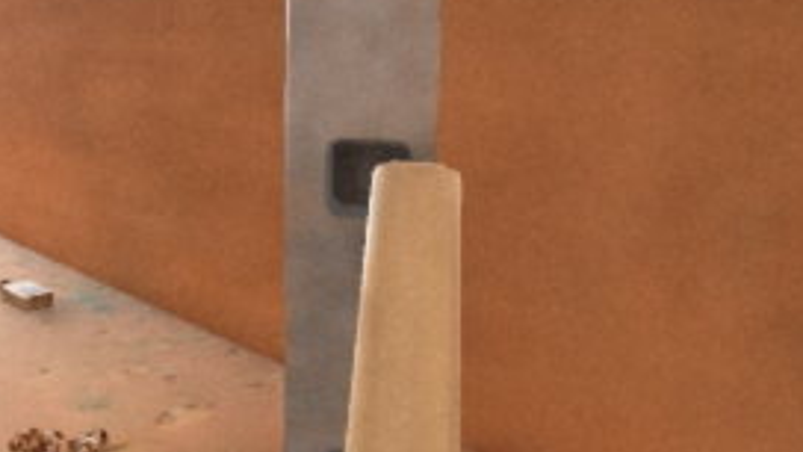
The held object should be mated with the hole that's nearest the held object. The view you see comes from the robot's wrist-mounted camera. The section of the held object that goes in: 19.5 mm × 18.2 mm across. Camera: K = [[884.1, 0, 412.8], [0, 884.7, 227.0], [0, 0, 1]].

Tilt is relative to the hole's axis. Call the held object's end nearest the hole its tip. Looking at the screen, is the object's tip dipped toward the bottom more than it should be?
No
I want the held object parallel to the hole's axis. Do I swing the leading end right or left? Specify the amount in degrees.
left, 1°
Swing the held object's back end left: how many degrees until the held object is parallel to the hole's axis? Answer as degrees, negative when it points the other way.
-1
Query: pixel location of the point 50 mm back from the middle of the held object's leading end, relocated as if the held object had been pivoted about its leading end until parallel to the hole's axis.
[411, 241]
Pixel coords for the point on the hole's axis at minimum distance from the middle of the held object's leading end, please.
[364, 186]
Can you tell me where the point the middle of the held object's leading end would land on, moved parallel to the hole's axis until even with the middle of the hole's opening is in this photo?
[416, 182]
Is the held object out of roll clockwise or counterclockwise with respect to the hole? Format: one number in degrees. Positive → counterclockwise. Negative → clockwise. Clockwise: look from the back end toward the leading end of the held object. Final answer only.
-3
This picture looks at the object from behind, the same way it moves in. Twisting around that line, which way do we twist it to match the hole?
Counterclockwise.
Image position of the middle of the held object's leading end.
[415, 189]
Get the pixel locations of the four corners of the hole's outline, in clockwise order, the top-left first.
[325, 137], [411, 141], [409, 220], [324, 217]
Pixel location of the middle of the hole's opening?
[367, 179]
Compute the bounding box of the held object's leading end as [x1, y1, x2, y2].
[374, 156, 458, 220]
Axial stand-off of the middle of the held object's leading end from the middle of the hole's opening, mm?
Unclear when looking along the axis: roughly 2 to 24 mm. A side view would settle it.
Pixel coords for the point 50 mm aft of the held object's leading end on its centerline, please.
[406, 357]
